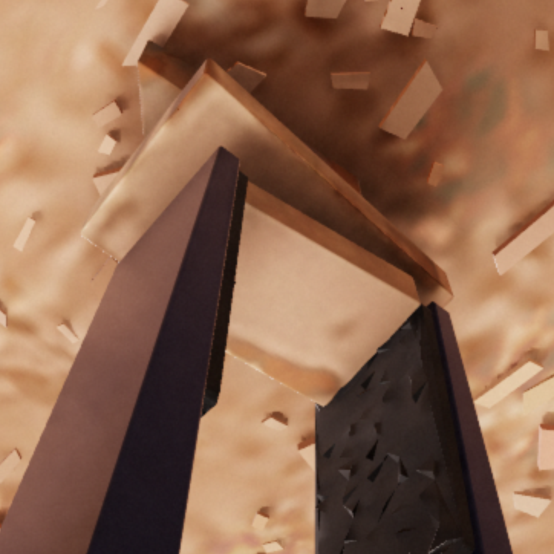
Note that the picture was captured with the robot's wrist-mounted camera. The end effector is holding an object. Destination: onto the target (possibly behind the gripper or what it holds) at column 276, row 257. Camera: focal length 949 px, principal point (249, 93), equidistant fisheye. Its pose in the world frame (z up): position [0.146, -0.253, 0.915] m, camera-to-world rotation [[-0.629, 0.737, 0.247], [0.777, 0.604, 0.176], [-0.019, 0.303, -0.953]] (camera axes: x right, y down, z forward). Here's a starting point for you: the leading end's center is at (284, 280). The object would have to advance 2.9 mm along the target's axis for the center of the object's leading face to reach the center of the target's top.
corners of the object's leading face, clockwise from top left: (239, 166), (414, 277), (324, 381), (153, 281)
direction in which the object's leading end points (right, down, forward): [0.01, -0.30, 0.95]
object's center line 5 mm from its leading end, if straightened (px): (284, 296)
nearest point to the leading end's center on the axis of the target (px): (276, 266)
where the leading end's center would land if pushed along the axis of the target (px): (284, 271)
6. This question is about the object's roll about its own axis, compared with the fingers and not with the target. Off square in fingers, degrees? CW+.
-4°
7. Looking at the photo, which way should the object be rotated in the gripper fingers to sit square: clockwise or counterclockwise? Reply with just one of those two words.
clockwise
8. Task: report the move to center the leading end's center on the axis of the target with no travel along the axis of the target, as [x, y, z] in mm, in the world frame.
[-1.2, -2.6, 0.0]
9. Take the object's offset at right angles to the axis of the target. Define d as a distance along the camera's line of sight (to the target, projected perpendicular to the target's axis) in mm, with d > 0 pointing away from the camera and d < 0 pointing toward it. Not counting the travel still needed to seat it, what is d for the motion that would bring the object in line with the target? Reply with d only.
-2.6
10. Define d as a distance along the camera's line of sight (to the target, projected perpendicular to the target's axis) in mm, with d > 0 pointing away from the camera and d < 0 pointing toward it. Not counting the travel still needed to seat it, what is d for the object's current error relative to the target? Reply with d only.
2.6
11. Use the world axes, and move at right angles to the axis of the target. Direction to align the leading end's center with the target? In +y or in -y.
-y
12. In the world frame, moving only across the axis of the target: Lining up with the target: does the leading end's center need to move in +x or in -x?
-x
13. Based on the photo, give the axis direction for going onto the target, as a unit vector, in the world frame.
[0.00, 0.00, -1.00]
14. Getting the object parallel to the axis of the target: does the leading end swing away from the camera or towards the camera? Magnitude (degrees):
0 deg
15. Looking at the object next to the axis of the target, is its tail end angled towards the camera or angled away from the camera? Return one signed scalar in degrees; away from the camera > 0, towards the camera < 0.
0
